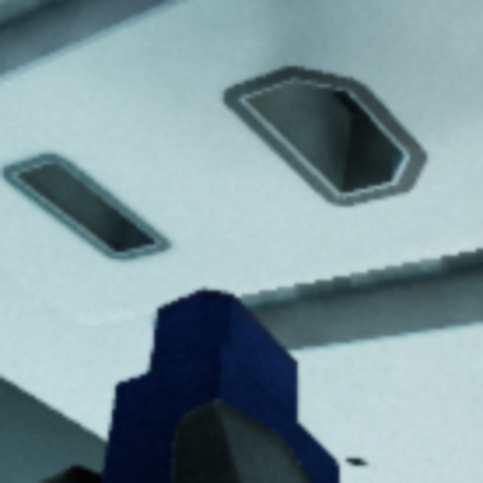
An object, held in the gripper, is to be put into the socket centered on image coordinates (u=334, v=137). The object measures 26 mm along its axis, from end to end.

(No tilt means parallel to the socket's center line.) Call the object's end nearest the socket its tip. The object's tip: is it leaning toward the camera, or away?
away
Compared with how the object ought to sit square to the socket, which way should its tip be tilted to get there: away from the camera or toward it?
Toward it
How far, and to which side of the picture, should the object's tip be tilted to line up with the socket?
7° to the right
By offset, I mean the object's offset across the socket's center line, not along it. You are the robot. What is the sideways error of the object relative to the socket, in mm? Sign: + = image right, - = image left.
-6.8 mm
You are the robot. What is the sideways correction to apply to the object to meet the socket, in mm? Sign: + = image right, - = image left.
+6.8 mm
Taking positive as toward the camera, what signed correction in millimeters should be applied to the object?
+12.5 mm
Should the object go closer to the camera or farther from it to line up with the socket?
Closer
